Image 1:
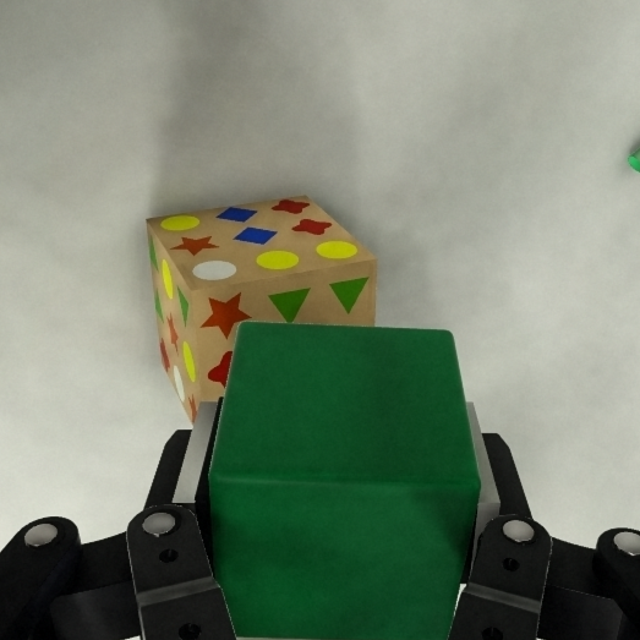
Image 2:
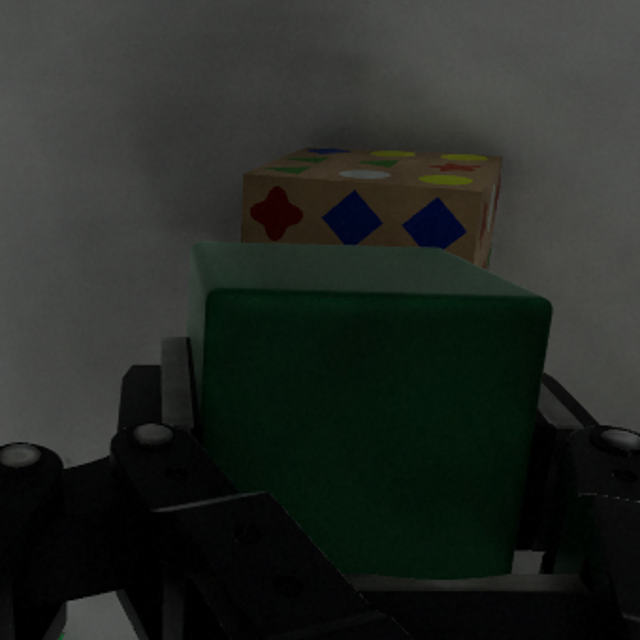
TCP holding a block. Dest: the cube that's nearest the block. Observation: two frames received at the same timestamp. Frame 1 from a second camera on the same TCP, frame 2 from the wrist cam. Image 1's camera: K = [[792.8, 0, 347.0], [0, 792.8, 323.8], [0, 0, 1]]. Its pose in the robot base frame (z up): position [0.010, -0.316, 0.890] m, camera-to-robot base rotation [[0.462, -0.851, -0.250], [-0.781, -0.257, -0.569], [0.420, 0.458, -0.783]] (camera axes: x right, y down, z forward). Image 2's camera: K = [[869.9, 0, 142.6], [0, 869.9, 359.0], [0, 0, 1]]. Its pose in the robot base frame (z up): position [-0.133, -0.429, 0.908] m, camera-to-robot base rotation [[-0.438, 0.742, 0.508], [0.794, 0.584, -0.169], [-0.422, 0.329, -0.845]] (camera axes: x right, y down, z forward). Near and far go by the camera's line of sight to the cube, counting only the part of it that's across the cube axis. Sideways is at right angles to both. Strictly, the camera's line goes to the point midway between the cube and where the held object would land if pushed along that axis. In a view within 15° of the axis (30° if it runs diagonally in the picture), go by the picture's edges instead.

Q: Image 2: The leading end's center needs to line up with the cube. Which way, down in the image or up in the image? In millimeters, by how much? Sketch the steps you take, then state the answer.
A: Leading end at [307, 364], cube at [347, 296]
Gap along the axis ≈ 32.6 mm
Pushed straight on, it lands at [343, 318]
Its miss has a component of 22.5 px down in the image
Scale that way ≈ 4.09 px/mm
Offset = 22.5 / 4.09 = 5.5 mm
=> Up, 5.5 mm

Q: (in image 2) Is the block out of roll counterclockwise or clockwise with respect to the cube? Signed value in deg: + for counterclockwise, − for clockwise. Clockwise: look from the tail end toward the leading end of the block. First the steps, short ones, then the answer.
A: Across its leading end, its midline runs from [185, 361] to [428, 368]
Matched to the cube, that would run from [185, 363] to [429, 366]
So it's rolled about 1° clockwise
=> -1

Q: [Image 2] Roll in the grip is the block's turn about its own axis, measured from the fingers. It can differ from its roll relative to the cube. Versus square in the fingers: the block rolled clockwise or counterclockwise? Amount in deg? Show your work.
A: Across its leading end, its midline runs from [185, 361] to [428, 368]
Square in the fingers, that would run from [185, 364] to [429, 365]
So it's rolled about 1° clockwise
=> Clockwise, 1 degree

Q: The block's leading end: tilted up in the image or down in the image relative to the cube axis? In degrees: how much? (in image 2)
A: Down, 5 degrees

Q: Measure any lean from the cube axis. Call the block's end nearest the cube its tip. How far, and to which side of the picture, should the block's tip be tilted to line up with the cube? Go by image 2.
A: 25° to the right

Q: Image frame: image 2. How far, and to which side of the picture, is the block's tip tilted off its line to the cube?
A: 25° to the left
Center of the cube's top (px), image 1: [291, 358]
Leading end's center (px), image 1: [341, 404]
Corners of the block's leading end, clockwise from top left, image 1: [238, 317], [453, 326], [429, 478], [243, 471]
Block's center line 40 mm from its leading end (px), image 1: [339, 530]
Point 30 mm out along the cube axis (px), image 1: [334, 416]
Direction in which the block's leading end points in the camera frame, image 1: [0.00, -0.57, 0.82]
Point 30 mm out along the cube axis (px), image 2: [314, 335]
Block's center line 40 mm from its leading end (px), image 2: [351, 435]
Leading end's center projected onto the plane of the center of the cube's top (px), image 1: [293, 341]
